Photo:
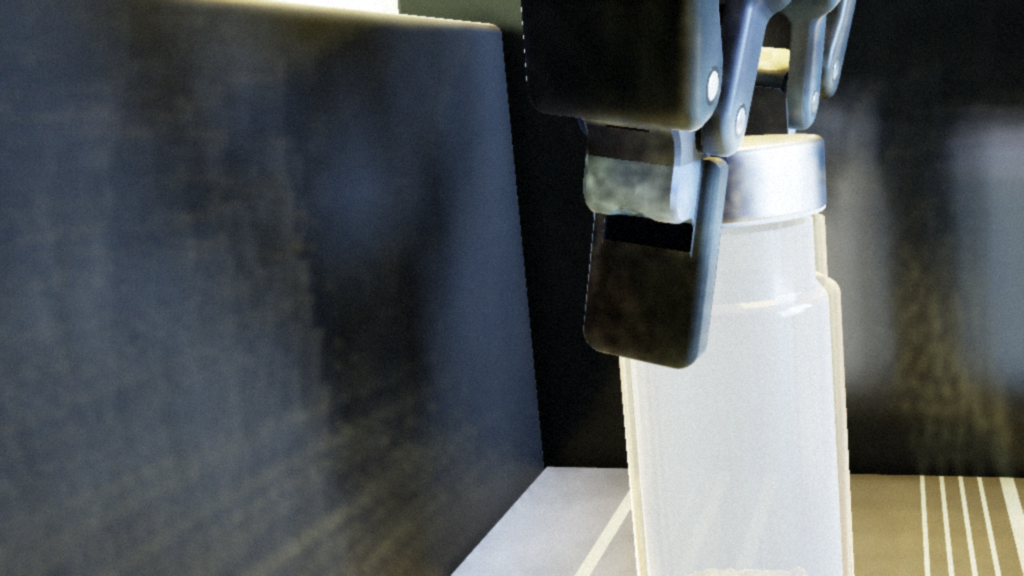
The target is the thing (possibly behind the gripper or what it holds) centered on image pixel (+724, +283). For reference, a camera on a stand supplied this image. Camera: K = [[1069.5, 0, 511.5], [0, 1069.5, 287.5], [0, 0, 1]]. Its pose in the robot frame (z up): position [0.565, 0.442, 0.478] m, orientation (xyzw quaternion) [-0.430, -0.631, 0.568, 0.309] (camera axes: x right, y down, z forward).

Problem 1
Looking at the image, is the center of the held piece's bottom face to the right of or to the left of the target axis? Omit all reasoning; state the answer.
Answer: left

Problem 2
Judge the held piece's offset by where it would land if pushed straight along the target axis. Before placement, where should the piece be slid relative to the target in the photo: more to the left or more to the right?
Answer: It should be slid more to the right.

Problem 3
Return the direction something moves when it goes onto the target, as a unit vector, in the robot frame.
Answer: [0.00, 0.00, -1.00]

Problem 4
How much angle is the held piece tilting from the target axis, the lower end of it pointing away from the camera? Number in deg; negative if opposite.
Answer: 0

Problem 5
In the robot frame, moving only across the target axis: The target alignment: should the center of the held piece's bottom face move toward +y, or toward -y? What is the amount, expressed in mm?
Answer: 2.1 mm +y

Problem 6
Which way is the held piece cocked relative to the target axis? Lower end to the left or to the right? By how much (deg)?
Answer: 0°

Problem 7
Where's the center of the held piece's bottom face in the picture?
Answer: (707, 214)

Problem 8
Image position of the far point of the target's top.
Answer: (722, 266)

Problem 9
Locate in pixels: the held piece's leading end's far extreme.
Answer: (707, 202)

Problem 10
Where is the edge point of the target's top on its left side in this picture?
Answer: (616, 291)

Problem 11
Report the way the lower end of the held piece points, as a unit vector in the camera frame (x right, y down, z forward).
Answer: [0.09, 0.98, 0.17]

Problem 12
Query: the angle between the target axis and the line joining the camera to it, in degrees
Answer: 80

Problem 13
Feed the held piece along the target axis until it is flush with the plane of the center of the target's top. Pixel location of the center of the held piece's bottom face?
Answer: (712, 284)

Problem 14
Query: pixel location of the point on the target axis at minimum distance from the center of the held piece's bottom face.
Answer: (719, 213)
